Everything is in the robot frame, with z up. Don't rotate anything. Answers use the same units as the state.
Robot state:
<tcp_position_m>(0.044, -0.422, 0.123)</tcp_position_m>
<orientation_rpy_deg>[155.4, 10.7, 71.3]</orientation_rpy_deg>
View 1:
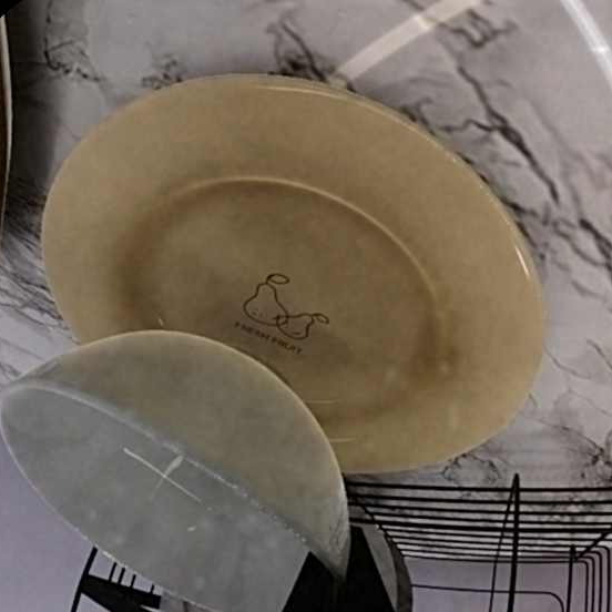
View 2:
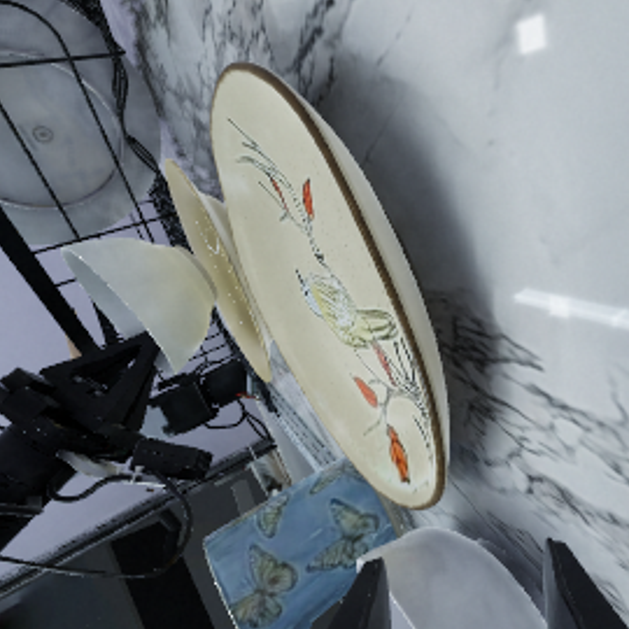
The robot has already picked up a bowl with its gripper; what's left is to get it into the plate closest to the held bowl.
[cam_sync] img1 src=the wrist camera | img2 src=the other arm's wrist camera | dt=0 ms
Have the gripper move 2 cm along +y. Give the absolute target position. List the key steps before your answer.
Now at (0.044, -0.422, 0.123)
Move by (0.000, 0.020, 0.000)
x: 0.044 + 0.000 = 0.044
y: -0.422 + 0.020 = -0.402
z: 0.123 + 0.000 = 0.123
=> (0.044, -0.402, 0.123)
